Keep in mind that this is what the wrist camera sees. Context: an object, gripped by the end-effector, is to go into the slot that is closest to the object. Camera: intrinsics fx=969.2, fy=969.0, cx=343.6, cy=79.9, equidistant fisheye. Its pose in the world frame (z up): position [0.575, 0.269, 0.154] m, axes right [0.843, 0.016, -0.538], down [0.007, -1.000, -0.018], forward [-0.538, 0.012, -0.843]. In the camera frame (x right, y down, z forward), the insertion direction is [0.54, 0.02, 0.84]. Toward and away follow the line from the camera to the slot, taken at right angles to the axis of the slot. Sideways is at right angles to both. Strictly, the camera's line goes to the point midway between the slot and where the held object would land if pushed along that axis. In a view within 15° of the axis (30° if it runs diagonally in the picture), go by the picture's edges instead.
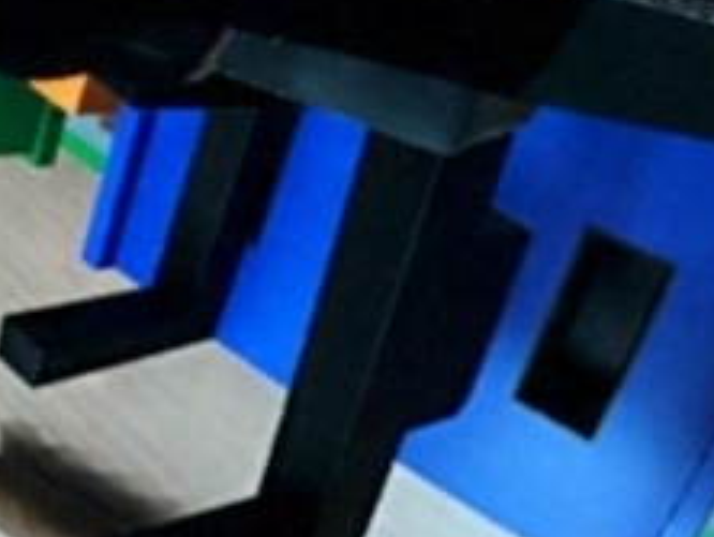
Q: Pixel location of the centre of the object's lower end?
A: (477, 302)
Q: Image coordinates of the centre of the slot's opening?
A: (590, 337)
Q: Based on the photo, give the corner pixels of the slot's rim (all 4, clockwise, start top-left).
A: (590, 233), (667, 270), (588, 435), (518, 396)
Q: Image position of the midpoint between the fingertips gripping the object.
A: (246, 372)
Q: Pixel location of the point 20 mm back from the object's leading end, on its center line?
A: (313, 339)
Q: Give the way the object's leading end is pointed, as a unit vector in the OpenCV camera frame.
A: [0.73, 0.02, 0.68]
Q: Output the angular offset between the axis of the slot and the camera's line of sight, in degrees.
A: 22
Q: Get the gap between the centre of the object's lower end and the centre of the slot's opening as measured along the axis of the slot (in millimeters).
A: 24
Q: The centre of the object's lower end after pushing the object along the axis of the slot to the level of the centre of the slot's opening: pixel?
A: (564, 263)
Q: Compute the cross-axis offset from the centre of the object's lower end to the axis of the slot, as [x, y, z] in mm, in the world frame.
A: [3.6, -8.2, 0.0]
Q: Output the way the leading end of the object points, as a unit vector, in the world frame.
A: [0.25, 0.00, -0.97]
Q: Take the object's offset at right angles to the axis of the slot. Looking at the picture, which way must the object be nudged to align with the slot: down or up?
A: Down
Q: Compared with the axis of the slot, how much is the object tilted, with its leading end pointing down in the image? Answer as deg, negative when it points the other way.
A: 8
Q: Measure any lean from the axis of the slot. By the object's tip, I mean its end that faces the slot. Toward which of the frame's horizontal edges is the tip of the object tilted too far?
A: Toward the bottom edge
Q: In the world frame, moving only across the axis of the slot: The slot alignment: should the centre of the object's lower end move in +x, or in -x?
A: +x
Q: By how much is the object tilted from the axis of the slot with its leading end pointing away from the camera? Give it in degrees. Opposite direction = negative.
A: -12
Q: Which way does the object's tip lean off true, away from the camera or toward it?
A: Toward
